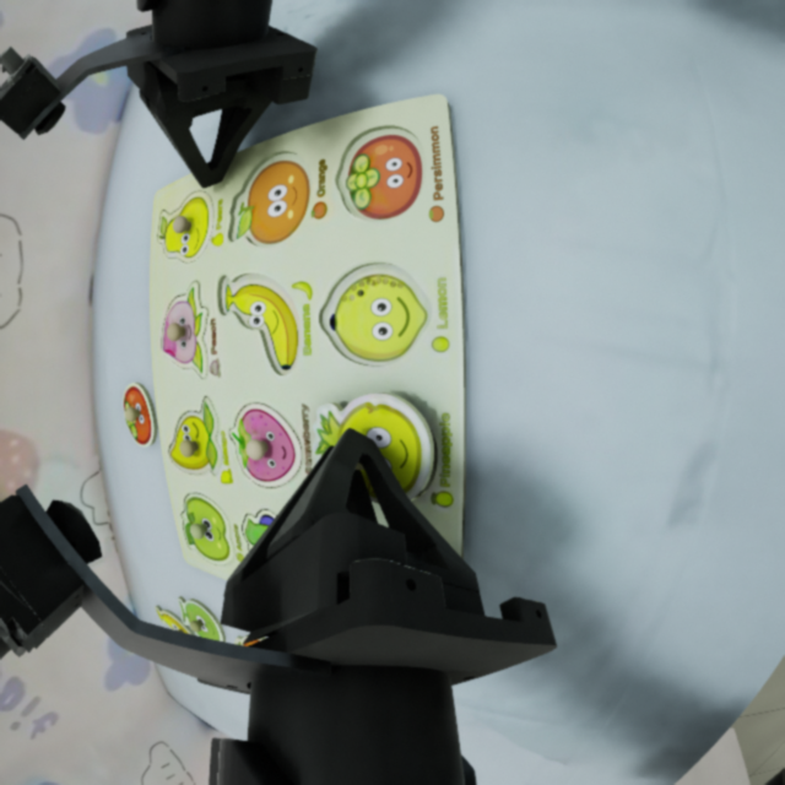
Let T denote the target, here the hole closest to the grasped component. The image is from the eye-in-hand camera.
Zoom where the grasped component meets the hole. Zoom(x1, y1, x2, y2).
zoom(240, 310, 520, 590)
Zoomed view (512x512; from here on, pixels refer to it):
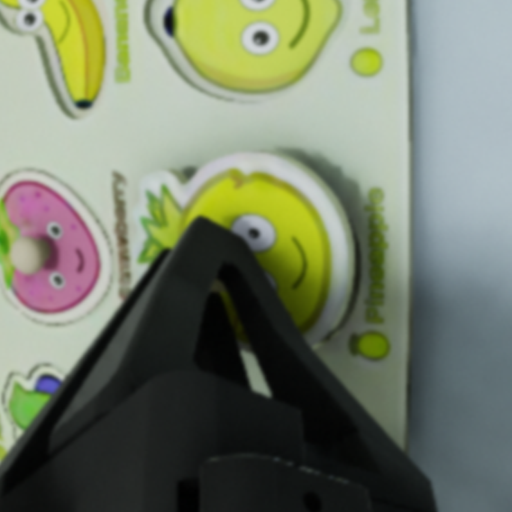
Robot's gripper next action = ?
Tilt the grasped component's tail end 8° right, pivoting on its leading end. Shift the grasped component 4 mm left and 7 mm down in the image. Then slide it straight in.
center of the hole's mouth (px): (244, 262)
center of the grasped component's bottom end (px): (237, 252)
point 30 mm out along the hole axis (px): (193, 296)
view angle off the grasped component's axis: 35°
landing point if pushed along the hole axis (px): (256, 240)
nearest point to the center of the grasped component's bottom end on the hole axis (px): (224, 275)
